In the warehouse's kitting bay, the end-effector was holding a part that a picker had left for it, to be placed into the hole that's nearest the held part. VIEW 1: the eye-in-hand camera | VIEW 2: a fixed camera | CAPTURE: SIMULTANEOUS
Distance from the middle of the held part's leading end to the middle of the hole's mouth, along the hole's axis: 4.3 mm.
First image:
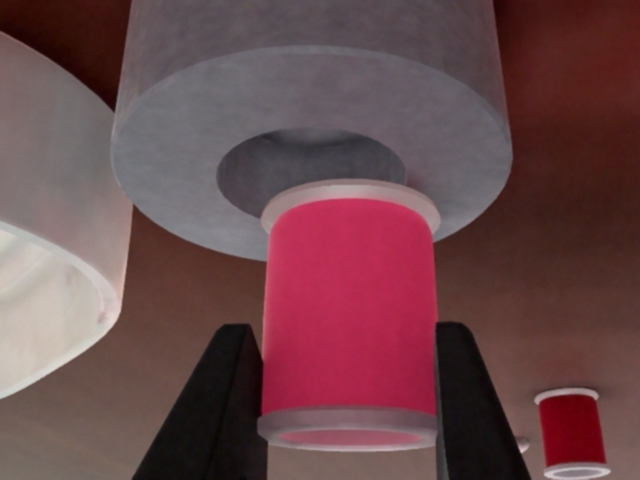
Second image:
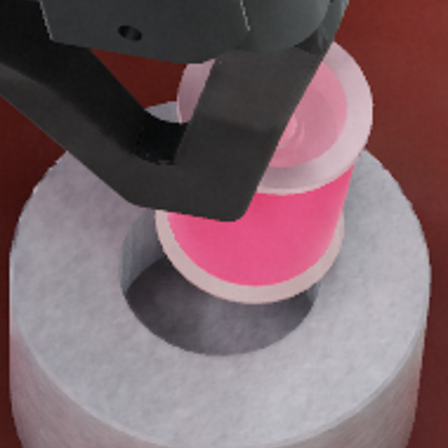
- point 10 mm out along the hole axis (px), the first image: x=311, y=252
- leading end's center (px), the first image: x=350, y=217
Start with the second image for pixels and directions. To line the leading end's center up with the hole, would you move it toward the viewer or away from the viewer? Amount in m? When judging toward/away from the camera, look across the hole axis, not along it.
toward, 0.0041 m
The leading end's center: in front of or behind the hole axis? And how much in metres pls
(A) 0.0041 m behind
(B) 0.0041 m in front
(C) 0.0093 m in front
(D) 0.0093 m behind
A
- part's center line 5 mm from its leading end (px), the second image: x=253, y=201
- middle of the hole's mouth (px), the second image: x=219, y=269
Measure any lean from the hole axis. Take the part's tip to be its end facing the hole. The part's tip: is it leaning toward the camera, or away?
away
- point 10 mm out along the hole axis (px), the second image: x=222, y=223
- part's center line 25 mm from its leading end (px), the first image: x=350, y=415
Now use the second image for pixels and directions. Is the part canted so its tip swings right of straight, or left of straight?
Left
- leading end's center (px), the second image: x=248, y=222
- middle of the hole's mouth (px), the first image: x=311, y=182
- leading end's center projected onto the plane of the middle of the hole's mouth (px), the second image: x=247, y=242
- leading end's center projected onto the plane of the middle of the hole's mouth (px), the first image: x=349, y=188
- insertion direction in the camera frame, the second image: [-0.01, 0.54, 0.84]
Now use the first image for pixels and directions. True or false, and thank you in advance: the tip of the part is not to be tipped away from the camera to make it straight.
False
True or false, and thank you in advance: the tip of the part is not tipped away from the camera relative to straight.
True
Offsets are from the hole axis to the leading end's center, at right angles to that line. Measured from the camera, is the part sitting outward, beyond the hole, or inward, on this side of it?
Outward
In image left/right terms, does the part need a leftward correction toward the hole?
Yes
